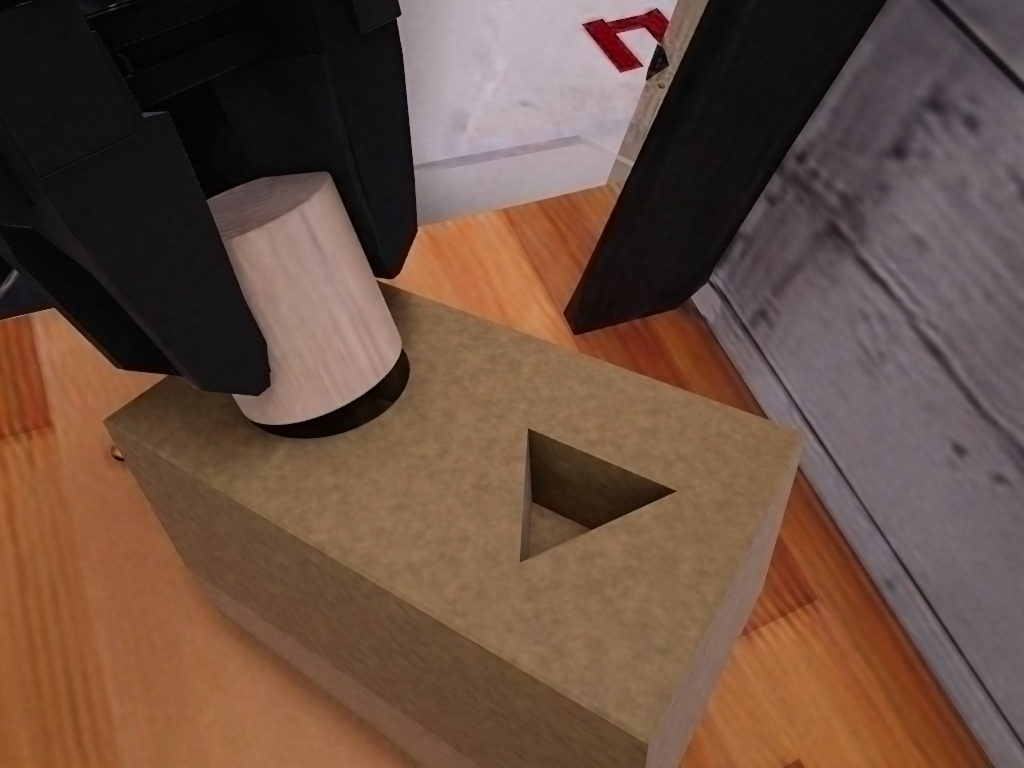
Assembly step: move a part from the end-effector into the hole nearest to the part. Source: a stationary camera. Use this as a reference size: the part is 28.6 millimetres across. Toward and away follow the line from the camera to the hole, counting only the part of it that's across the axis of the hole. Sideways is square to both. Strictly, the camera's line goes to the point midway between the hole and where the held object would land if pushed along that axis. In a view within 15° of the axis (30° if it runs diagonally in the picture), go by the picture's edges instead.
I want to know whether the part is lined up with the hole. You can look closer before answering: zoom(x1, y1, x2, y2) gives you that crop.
zoom(140, 100, 530, 490)
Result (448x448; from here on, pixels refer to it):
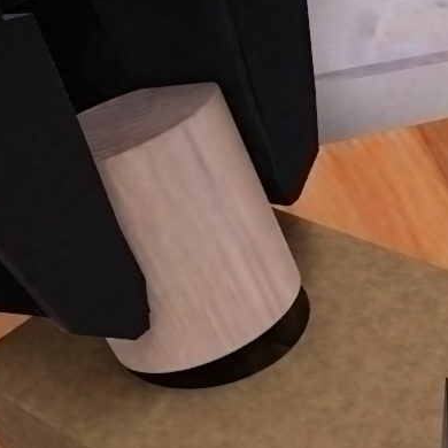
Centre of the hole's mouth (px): (213, 319)
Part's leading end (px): (209, 312)
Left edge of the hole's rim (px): (114, 346)
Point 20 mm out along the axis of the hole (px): (181, 209)
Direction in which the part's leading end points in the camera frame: [0.28, 0.80, 0.53]
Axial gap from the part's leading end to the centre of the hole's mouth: 3.7 mm
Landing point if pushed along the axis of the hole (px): (215, 331)
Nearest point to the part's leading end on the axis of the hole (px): (207, 300)
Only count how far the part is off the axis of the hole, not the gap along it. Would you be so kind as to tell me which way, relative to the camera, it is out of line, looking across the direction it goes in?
Toward the camera
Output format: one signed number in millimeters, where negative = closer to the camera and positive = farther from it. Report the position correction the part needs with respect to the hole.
2.9
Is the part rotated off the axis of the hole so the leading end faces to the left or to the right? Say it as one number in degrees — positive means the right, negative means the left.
9.6
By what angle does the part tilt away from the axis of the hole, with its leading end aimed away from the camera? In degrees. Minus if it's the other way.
-12.0
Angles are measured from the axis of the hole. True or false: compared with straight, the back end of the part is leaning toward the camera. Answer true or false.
false
